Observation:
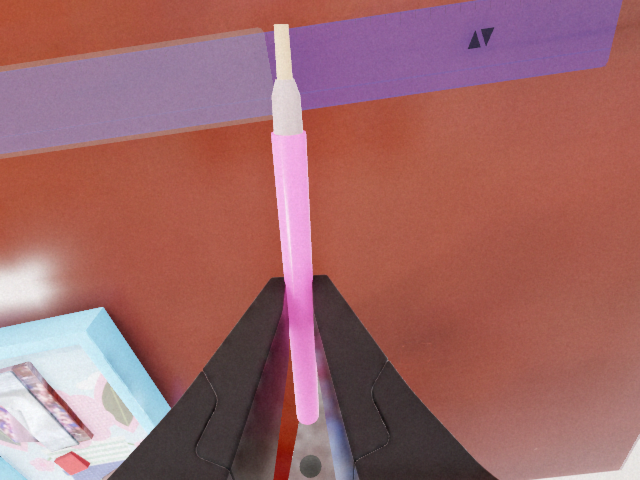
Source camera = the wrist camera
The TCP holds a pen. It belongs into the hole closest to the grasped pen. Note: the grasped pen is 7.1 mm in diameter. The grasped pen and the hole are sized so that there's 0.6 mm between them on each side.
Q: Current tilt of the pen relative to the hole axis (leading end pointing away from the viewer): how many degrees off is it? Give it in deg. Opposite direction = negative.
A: -1
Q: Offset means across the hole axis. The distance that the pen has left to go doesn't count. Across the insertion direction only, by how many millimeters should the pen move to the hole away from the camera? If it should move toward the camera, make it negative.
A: +2.6 mm
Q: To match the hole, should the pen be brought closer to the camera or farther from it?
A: Farther
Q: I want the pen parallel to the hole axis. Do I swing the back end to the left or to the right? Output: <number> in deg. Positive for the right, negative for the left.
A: +1
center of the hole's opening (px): (310, 466)
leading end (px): (307, 414)
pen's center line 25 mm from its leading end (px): (304, 358)
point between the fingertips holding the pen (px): (297, 290)
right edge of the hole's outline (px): (321, 465)
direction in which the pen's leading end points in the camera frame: [0.03, 0.88, 0.47]
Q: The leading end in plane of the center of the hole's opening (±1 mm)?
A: no
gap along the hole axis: 34.4 mm
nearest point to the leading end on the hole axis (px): (307, 407)
